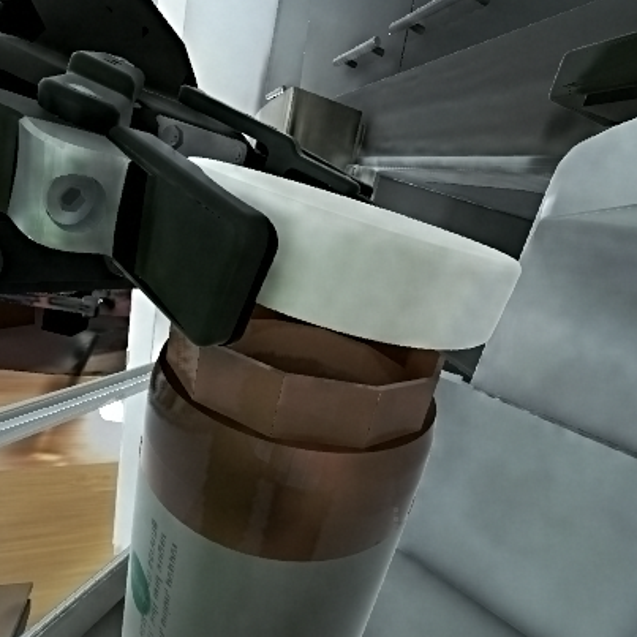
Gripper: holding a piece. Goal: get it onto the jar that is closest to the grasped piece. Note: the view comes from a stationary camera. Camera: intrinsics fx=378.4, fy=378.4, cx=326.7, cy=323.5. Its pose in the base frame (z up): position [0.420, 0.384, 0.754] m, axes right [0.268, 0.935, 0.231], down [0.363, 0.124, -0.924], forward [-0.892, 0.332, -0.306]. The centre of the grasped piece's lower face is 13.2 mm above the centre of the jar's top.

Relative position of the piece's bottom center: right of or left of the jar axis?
Right
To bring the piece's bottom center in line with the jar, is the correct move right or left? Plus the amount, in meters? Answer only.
0.0021 m left
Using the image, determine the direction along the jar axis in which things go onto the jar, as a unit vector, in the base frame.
[0.00, 0.00, -1.00]
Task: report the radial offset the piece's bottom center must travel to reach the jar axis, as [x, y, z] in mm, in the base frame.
[-2.1, -1.5, 0.0]
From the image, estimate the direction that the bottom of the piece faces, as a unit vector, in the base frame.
[-0.07, -0.04, -1.00]
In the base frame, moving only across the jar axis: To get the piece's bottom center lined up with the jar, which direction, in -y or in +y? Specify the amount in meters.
0.0015 m -y
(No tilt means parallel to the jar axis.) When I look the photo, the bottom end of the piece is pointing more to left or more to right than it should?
left
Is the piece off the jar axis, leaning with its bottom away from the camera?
Yes
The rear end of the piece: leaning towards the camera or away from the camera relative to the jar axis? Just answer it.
Towards
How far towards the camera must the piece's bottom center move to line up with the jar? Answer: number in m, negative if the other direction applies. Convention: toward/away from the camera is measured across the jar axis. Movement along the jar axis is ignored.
-0.0015
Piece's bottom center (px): (335, 273)
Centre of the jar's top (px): (315, 320)
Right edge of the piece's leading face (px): (481, 318)
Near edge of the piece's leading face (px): (324, 329)
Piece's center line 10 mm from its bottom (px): (348, 232)
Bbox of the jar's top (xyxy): [174, 280, 444, 388]
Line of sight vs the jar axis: 72°
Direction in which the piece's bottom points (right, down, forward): [-0.29, 0.89, 0.35]
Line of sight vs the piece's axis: 77°
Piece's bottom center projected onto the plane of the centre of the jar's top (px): (322, 324)
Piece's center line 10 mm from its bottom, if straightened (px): (345, 231)
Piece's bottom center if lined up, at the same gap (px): (327, 270)
